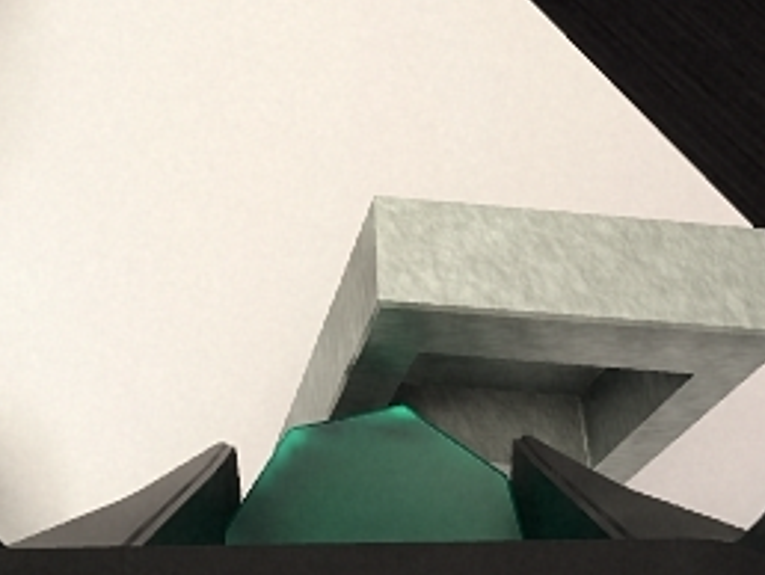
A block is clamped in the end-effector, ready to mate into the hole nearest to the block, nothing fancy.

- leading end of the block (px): (355, 449)
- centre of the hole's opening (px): (514, 416)
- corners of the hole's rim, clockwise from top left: (417, 352), (697, 372), (593, 469), (359, 455)
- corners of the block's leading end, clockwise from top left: (278, 428), (415, 400), (418, 466), (305, 490)
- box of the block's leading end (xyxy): [278, 400, 418, 490]
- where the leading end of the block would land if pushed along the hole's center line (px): (354, 420)
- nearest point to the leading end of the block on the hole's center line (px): (518, 446)
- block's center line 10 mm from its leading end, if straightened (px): (356, 526)
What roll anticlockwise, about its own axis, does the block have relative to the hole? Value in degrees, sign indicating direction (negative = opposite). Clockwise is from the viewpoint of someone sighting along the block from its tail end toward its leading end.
+14
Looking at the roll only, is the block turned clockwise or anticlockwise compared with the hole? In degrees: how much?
14° anticlockwise
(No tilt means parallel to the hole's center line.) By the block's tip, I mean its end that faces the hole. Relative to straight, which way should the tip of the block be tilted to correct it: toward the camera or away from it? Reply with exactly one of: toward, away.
away
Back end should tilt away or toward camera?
toward
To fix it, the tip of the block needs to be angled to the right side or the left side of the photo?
It needs to be angled to the right side.
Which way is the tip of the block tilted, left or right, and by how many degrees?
Left, 10 degrees
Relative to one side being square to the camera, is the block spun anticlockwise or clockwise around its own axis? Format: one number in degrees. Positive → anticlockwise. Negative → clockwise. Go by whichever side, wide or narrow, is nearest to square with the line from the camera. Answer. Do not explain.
+1
